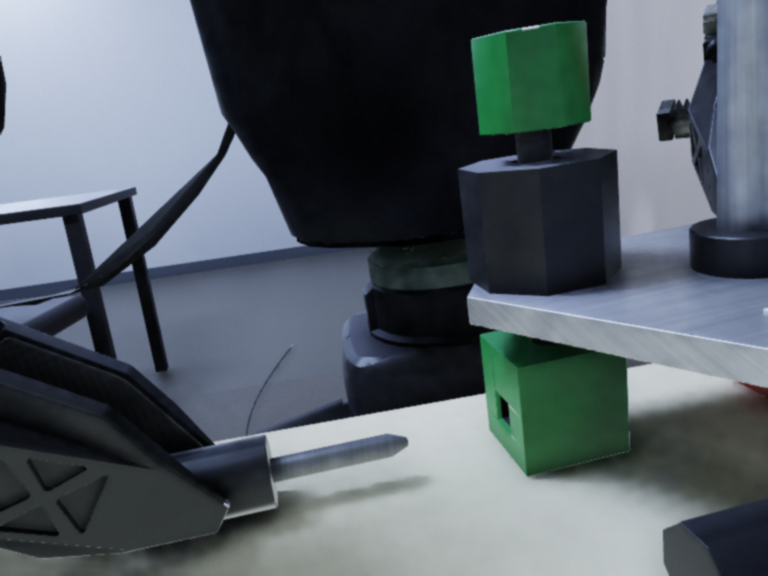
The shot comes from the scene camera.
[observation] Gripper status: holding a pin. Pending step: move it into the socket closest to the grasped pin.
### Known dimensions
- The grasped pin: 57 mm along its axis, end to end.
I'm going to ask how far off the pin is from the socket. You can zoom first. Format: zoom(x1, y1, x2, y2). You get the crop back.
zoom(250, 246, 580, 576)
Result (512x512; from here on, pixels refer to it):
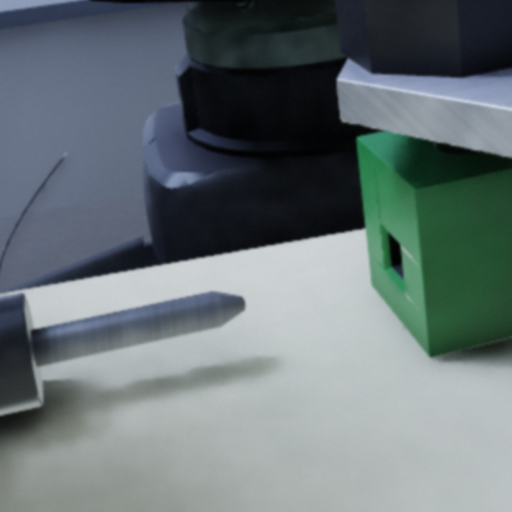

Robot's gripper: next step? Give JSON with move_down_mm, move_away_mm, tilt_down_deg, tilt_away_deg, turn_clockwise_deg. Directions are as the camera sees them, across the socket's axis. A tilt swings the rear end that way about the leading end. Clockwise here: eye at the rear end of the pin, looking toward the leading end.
{"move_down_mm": -1.5, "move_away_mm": 0.1, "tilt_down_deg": 1, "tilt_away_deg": 0, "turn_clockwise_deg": 0}
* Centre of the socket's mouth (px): (394, 257)
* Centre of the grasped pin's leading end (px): (244, 303)
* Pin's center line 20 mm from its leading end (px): (102, 333)
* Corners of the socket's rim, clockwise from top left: (384, 229), (400, 246), (404, 287), (388, 269)
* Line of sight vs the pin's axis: 82°
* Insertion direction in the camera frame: [0.97, -0.18, 0.15]
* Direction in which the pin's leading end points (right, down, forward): [0.97, -0.17, 0.14]
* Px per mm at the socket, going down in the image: 7.2

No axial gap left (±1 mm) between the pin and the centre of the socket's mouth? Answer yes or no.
No
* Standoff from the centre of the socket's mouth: 22 mm
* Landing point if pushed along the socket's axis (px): (397, 268)
